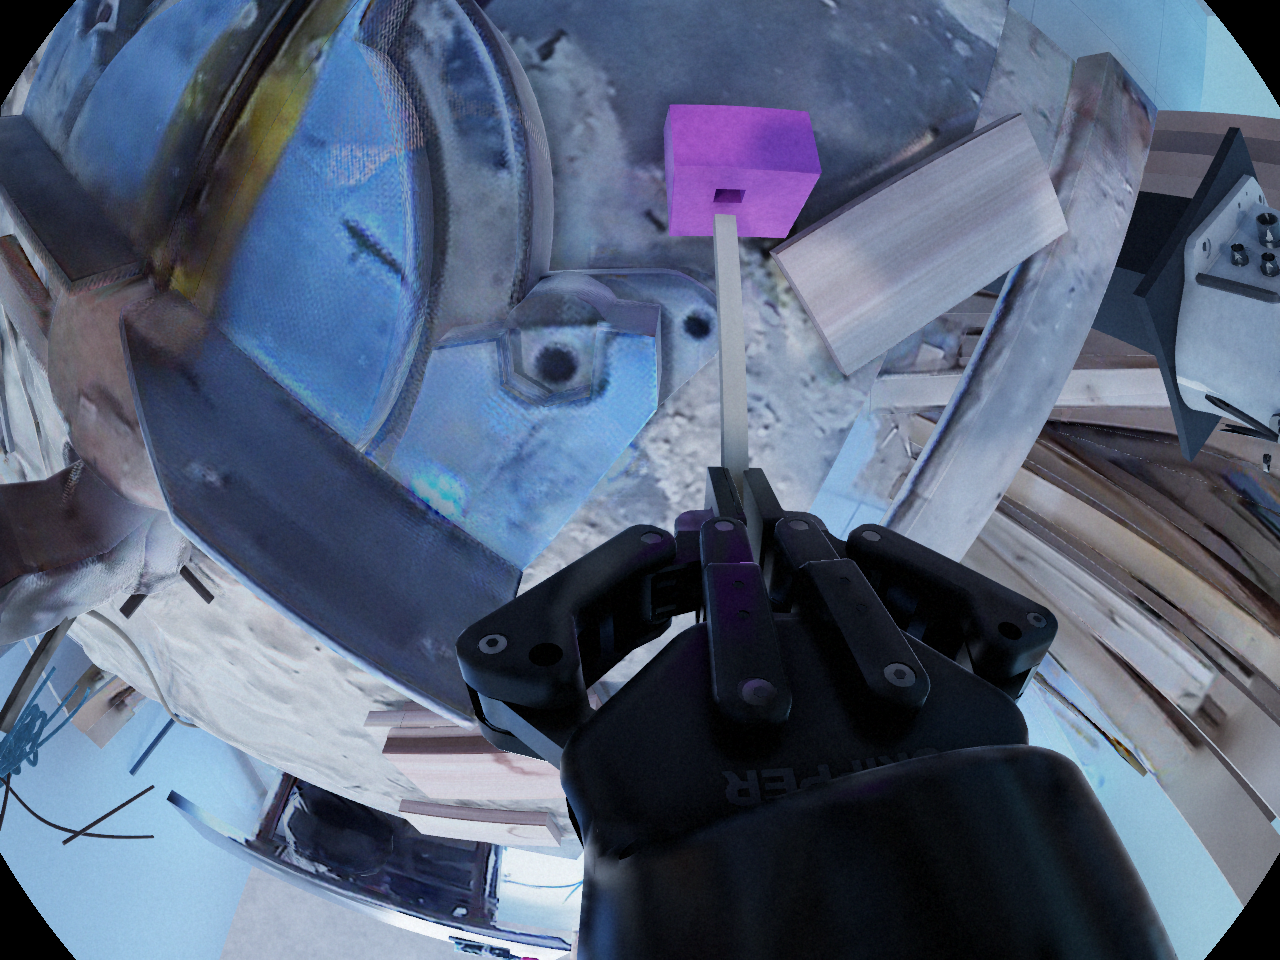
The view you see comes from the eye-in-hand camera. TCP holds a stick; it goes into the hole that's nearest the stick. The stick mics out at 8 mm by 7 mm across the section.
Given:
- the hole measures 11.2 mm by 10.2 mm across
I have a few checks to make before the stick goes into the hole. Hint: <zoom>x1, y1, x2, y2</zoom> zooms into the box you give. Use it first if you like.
<zoom>650, 190, 780, 320</zoom>
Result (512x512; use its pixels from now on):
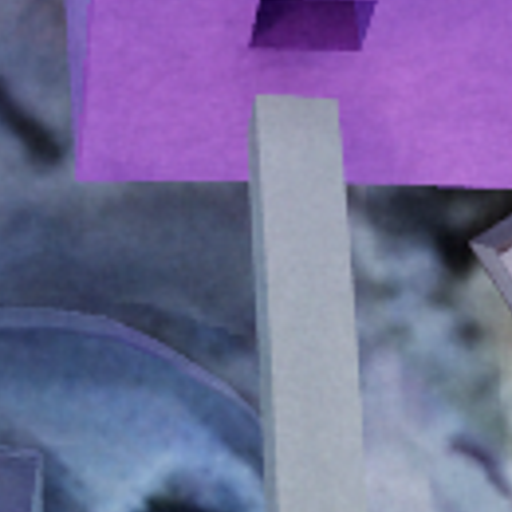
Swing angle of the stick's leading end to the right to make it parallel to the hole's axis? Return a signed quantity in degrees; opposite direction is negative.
-1
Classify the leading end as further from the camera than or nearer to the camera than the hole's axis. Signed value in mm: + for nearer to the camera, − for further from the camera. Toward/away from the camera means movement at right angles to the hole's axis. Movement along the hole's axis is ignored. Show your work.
Leading end at (291, 116), hole at (311, 23)
Gap along the axis ≈ 7.0 mm
Pushed straight in, it lands at (285, 57)
Its miss has a component of 31.7 px further from the camera
Scale that way ≈ 5.02 px/mm
Offset = 31.7 / 5.02 = 6.3 mm
Answer: -6.3
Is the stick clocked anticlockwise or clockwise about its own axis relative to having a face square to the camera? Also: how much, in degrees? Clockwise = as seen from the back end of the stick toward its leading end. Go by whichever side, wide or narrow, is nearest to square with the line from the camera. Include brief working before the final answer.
Across its leading end, its midline runs from (250, 114) to (331, 119)
Square to the camera, that would run from (250, 118) to (331, 114)
So it's rolled about 11° clockwise
Answer: Clockwise, 11°
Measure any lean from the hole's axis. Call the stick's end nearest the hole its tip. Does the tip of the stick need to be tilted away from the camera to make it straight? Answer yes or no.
no
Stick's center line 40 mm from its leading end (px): (313, 472)
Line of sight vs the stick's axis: 55°
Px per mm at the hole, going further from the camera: 5.2
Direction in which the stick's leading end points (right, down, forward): [0.01, -0.99, 0.11]
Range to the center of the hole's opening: 20.4 cm
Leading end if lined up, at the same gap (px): (318, 84)
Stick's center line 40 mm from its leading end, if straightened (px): (323, 490)
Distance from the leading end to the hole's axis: 7.0 mm
